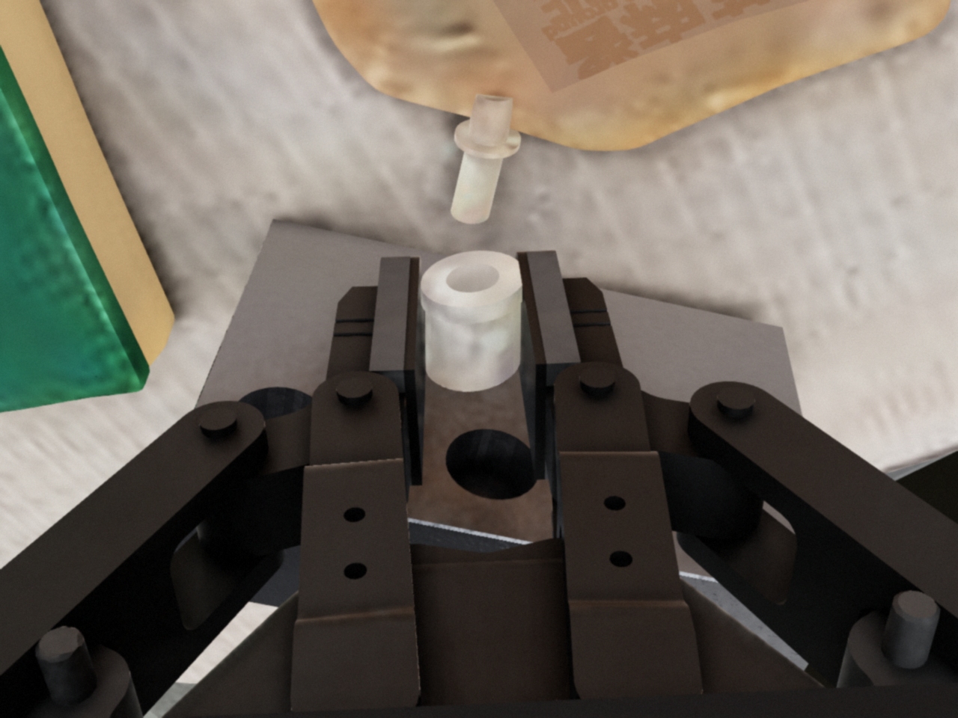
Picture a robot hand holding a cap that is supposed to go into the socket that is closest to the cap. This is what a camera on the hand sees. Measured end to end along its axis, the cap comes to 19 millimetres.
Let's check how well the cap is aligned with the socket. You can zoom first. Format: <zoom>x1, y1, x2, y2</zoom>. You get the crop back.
<zoom>200, 160, 620, 580</zoom>
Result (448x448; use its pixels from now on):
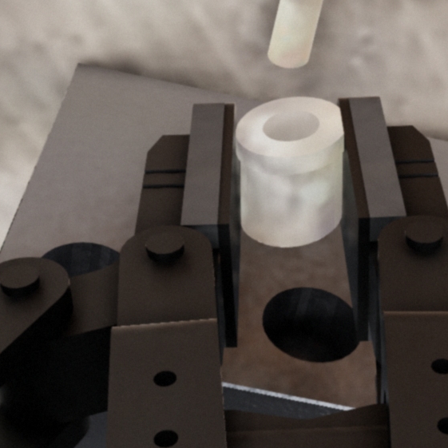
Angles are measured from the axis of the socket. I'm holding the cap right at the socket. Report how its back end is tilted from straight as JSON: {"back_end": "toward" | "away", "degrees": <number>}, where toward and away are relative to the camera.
{"back_end": "away", "degrees": 4}
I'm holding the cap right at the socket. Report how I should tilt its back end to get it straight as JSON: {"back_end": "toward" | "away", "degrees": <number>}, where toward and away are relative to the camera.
{"back_end": "toward", "degrees": 4}
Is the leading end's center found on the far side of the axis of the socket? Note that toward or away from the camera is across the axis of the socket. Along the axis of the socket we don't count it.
no
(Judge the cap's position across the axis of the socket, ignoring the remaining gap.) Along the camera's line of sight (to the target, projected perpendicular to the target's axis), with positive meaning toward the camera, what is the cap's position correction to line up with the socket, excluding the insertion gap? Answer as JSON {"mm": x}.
{"mm": -4.6}
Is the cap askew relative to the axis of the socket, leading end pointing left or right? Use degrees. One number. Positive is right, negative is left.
+12
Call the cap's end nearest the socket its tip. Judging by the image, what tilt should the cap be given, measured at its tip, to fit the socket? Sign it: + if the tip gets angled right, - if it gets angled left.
-12°
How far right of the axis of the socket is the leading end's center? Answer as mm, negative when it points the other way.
-8.3
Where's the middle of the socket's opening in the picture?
(311, 323)
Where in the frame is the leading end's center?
(289, 223)
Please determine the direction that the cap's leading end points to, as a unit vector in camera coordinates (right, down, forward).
[-0.01, 0.83, 0.55]
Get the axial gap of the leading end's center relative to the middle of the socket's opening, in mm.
24.8 mm
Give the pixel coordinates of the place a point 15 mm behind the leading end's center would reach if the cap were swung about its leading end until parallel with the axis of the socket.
(308, 151)
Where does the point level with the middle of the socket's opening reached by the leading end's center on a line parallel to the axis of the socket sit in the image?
(261, 328)
